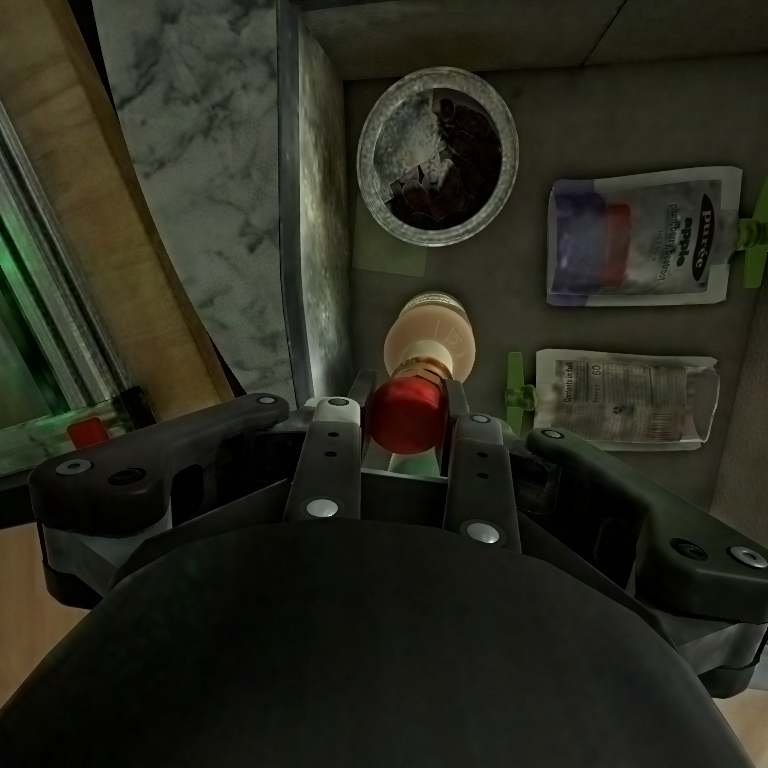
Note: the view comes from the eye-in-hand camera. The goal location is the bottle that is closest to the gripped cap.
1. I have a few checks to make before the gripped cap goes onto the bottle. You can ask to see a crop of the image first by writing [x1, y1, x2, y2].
[320, 320, 470, 470]
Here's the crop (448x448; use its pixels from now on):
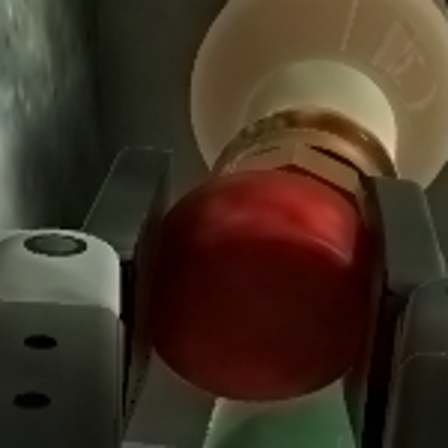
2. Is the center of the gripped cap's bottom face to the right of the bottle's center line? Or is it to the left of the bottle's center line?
left
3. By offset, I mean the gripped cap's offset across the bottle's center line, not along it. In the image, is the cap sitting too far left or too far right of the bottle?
Left
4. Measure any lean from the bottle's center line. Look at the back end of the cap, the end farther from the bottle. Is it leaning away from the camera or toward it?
Away
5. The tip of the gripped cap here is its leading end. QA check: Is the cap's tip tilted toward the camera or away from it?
The tip is tilted 13° toward the camera.
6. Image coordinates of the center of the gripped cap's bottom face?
(261, 257)
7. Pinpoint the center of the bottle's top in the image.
(285, 248)
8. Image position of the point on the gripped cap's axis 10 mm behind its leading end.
(253, 307)
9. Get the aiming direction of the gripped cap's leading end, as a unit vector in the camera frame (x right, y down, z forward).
[0.13, -0.51, 0.85]
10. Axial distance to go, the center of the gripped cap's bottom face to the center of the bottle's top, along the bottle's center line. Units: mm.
4.9 mm
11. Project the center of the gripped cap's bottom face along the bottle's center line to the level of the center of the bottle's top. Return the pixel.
(264, 243)
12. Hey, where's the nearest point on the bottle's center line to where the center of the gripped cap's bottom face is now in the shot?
(282, 262)
